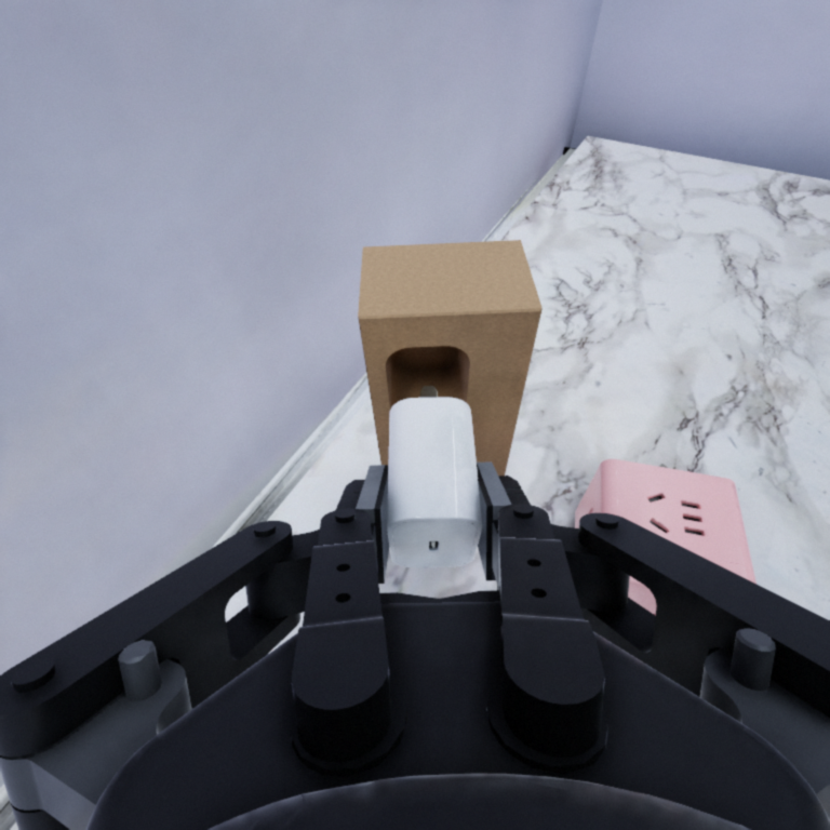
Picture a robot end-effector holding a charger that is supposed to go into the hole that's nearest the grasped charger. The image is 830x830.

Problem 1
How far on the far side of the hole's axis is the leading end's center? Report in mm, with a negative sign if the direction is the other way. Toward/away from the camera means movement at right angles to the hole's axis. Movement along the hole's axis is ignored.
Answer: -3.1

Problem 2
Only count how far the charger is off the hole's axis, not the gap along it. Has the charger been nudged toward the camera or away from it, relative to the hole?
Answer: Toward it

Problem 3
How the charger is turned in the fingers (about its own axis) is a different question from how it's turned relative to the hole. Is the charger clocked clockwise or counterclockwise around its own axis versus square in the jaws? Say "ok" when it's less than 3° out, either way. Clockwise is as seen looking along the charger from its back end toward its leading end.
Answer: ok

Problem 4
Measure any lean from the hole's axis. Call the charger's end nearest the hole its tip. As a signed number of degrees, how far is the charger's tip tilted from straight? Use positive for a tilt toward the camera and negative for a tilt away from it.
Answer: +3°

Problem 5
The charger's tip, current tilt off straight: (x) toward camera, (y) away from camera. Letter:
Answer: x

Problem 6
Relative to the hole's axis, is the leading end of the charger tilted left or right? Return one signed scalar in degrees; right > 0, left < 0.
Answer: 1

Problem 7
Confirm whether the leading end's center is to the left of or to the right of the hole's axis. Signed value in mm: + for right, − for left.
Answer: -0.1

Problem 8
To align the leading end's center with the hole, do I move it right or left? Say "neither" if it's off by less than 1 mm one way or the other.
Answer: neither

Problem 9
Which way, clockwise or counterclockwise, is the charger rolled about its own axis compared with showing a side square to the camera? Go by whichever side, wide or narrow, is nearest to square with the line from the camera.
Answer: clockwise

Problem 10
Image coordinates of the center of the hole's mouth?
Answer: (428, 390)

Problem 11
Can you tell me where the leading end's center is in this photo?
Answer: (428, 397)

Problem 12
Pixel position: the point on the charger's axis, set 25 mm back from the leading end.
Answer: (430, 454)

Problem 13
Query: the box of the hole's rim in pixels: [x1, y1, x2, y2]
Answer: [385, 346, 469, 426]

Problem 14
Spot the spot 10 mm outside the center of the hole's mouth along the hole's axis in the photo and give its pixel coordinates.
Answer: (429, 410)

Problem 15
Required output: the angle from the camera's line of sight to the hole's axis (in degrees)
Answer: 48

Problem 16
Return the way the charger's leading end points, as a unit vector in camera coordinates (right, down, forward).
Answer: [-0.01, -0.81, 0.58]

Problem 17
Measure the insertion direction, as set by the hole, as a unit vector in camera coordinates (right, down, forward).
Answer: [-0.03, -0.78, 0.63]

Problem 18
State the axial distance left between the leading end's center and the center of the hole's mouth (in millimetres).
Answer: 6.2

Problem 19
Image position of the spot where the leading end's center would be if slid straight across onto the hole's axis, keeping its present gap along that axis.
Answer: (428, 402)

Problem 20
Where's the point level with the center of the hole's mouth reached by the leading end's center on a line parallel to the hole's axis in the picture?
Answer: (427, 385)
